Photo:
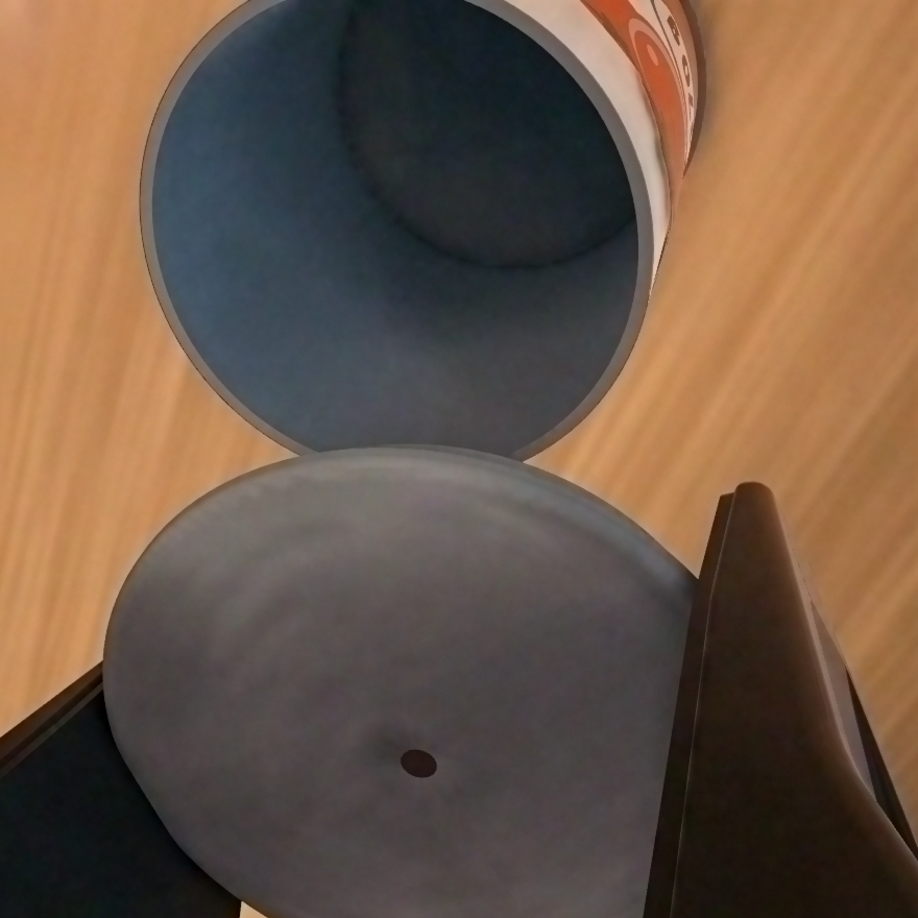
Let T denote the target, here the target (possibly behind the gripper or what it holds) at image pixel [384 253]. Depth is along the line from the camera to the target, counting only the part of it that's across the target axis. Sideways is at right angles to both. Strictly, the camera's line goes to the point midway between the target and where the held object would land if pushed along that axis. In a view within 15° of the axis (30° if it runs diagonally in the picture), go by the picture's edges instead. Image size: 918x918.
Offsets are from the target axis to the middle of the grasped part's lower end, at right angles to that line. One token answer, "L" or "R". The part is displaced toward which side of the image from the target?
R
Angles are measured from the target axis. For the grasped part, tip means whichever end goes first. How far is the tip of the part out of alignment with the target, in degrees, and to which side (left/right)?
2 degrees, left
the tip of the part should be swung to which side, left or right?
right
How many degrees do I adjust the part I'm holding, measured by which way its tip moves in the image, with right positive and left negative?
2°
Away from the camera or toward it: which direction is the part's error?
Away from the camera.
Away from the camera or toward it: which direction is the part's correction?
Toward the camera.
